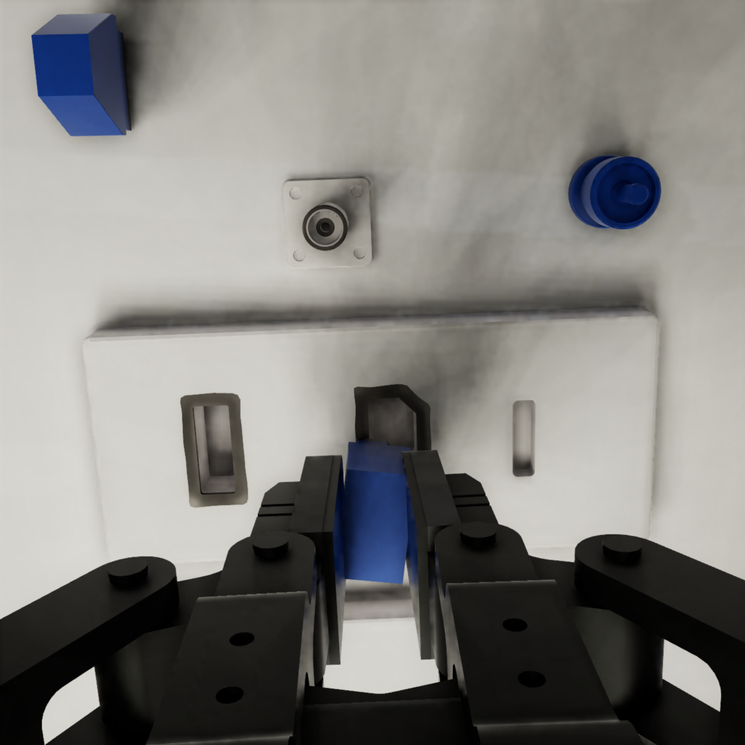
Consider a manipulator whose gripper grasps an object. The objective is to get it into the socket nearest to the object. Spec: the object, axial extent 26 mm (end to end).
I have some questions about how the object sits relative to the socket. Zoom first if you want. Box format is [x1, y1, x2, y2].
[230, 340, 460, 570]
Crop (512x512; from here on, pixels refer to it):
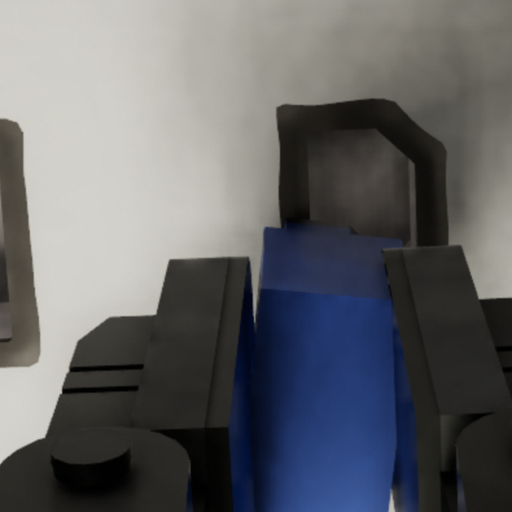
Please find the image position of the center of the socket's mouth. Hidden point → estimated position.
[363, 226]
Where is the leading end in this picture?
[319, 304]
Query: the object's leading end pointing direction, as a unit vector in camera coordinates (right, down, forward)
[-0.01, -0.22, 0.98]
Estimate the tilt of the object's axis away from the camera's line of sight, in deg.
20
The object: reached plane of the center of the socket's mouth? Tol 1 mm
yes
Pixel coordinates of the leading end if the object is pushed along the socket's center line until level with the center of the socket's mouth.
[319, 302]
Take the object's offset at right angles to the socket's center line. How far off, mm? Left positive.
4.7 mm
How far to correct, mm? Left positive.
-4.7 mm
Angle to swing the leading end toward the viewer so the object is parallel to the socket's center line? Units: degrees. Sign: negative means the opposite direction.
1
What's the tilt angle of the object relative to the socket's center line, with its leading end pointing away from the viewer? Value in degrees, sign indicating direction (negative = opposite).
1
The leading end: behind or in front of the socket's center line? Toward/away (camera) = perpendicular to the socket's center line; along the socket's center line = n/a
behind
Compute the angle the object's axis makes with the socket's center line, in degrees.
1
